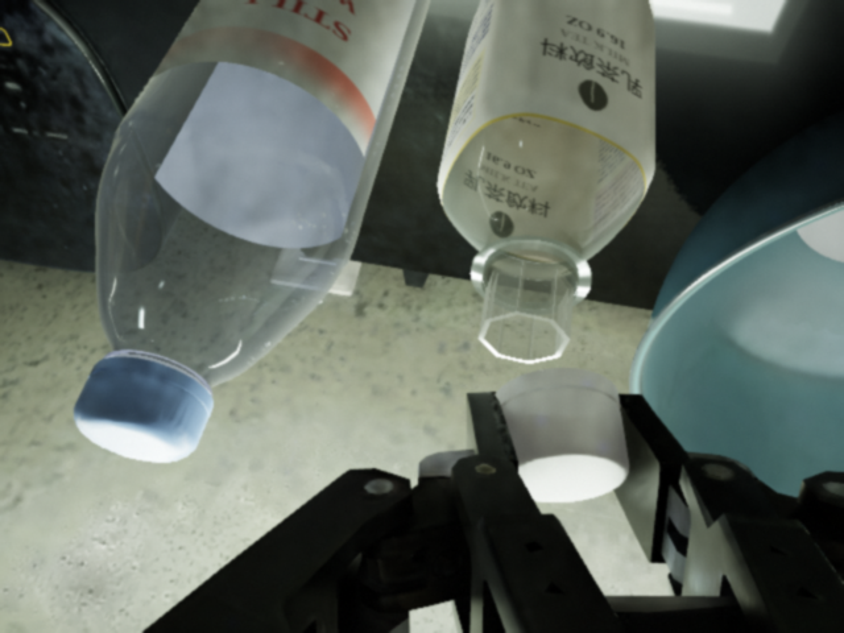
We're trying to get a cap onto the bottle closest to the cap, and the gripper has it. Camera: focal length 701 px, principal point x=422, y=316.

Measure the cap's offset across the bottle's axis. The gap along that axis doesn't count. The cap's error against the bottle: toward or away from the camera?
Toward
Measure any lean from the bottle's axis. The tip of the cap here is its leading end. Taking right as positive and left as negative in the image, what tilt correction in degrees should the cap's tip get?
9.7°
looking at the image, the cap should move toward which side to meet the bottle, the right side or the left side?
the left side
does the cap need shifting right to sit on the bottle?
no
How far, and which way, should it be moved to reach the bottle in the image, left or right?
9 mm left
